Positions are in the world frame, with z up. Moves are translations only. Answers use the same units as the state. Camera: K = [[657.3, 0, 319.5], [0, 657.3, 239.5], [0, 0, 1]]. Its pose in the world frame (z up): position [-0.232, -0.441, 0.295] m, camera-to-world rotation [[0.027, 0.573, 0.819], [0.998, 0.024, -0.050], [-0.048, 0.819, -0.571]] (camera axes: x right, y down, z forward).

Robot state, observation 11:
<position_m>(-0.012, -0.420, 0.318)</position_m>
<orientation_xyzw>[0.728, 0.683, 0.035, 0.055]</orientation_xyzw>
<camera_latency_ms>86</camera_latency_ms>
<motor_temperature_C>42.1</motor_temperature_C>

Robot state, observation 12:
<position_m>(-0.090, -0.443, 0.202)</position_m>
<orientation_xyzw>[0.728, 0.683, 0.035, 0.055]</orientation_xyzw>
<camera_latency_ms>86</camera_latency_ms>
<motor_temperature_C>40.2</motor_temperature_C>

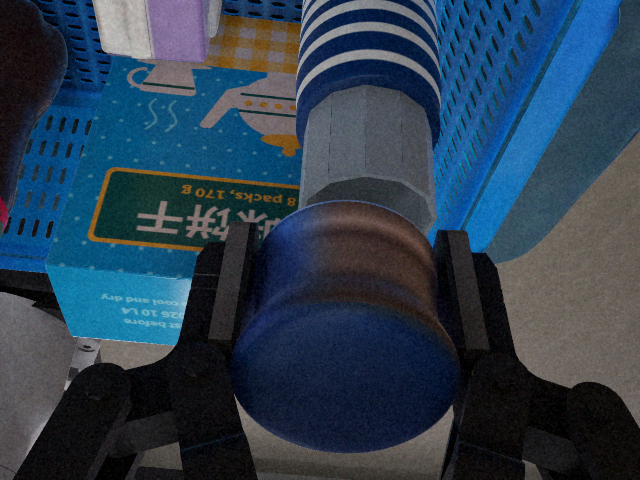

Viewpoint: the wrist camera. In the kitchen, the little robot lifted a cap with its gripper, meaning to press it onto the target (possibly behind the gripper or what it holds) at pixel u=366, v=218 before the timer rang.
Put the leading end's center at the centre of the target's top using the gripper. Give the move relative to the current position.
(0.010, 0.006, -0.026)

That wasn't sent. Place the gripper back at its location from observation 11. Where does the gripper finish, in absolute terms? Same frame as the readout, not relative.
(-0.012, -0.420, 0.318)
